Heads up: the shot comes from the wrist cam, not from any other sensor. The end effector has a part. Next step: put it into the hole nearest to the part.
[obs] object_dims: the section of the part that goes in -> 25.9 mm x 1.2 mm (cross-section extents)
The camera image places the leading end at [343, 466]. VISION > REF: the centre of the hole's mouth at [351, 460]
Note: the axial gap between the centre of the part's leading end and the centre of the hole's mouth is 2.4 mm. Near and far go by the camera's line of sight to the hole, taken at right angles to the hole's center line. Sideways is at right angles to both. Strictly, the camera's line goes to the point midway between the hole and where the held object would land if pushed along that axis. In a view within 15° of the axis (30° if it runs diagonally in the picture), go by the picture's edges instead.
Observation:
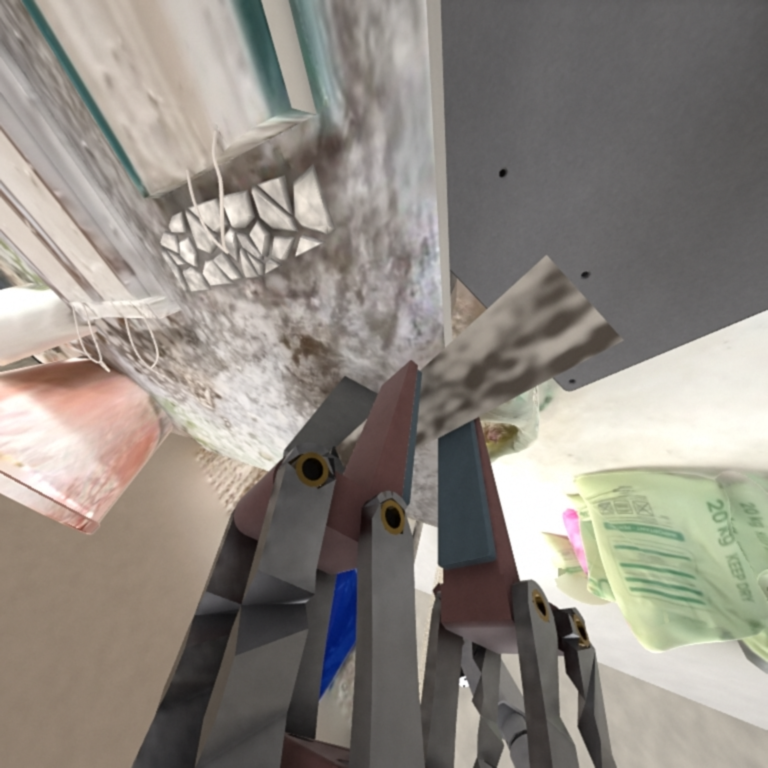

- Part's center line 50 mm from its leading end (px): [397, 428]
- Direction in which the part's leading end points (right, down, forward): [-0.63, 0.56, 0.53]
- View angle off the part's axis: 39 degrees
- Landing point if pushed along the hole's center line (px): [342, 467]
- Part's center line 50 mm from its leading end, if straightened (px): [365, 423]
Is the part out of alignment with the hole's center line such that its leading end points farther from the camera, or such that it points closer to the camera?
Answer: Closer
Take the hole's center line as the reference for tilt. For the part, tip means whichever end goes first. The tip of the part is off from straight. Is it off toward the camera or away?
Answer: toward
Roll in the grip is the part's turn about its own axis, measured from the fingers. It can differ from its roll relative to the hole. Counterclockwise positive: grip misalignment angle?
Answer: -22°
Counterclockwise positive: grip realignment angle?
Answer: +22°
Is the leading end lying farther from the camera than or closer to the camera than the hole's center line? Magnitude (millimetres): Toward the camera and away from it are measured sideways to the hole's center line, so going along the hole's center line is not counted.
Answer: Closer, 6.8 mm
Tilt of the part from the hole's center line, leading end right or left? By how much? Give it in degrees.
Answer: Left, 18 degrees
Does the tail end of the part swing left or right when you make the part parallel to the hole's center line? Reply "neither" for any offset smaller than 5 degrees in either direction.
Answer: Left
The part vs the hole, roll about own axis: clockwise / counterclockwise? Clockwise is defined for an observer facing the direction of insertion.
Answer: Clockwise
